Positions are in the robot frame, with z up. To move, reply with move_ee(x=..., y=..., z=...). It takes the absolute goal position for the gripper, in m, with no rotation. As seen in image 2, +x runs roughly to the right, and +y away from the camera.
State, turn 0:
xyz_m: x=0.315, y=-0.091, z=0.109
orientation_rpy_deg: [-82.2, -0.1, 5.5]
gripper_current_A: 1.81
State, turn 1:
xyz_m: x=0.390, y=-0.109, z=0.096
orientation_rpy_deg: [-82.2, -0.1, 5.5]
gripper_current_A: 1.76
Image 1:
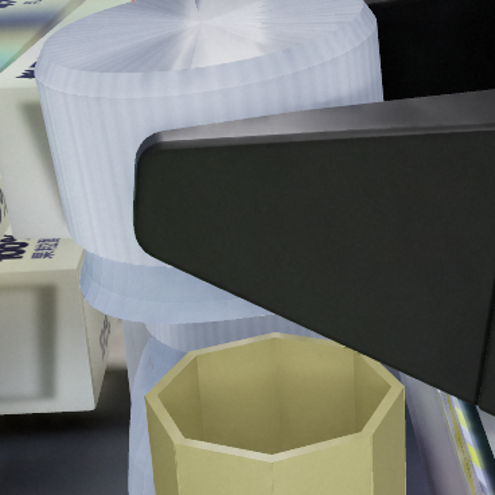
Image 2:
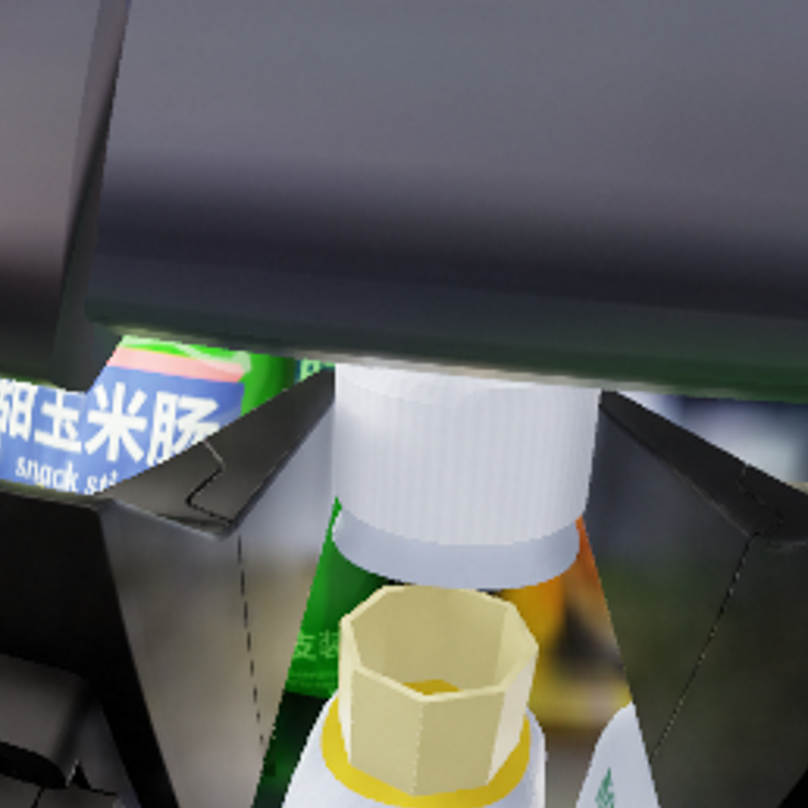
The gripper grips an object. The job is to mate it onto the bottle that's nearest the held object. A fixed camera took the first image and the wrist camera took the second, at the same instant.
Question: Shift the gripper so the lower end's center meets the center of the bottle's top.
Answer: move_ee(x=0.389, y=-0.112, z=0.077)
